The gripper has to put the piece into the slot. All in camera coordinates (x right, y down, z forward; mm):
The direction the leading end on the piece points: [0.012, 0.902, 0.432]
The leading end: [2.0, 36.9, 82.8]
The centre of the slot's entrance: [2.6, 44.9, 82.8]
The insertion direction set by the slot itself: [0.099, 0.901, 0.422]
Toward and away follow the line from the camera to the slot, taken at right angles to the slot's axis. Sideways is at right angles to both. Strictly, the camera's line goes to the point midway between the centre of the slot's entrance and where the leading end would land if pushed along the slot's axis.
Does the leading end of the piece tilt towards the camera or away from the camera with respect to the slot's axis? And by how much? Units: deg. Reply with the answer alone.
1 degree away
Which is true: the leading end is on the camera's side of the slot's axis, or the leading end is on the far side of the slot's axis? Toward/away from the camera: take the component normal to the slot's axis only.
Far side
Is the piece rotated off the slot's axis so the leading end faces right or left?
Left
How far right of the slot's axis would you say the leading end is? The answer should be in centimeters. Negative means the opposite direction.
+0.04
